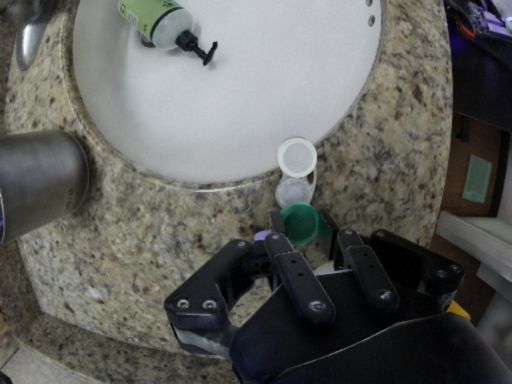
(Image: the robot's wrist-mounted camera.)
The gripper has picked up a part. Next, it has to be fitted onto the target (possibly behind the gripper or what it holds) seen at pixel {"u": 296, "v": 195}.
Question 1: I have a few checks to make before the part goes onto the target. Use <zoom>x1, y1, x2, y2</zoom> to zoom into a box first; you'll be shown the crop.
<zoom>250, 160, 350, 260</zoom>
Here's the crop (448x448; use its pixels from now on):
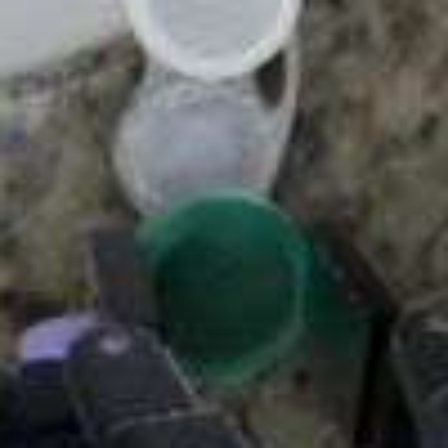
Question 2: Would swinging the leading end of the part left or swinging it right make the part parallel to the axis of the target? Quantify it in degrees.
0°
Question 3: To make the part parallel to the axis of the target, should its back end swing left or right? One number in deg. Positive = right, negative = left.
0
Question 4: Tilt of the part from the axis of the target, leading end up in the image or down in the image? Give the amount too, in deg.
0°
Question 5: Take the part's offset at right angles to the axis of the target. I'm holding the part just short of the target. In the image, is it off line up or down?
down
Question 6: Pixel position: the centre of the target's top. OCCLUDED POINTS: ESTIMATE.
(206, 161)
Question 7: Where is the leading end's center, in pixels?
(212, 274)
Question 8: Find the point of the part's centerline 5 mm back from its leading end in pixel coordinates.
(218, 285)
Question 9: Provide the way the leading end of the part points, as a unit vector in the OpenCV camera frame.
[-0.02, -0.23, 0.97]
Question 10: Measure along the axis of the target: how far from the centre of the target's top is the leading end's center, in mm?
Can't tell exactly at this size: probably 16 to 36 mm. A closer look would settle it.
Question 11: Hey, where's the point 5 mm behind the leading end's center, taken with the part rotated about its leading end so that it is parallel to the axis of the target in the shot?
(218, 285)
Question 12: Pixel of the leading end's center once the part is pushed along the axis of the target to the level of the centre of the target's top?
(191, 235)
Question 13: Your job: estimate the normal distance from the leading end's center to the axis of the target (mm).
14.2 mm
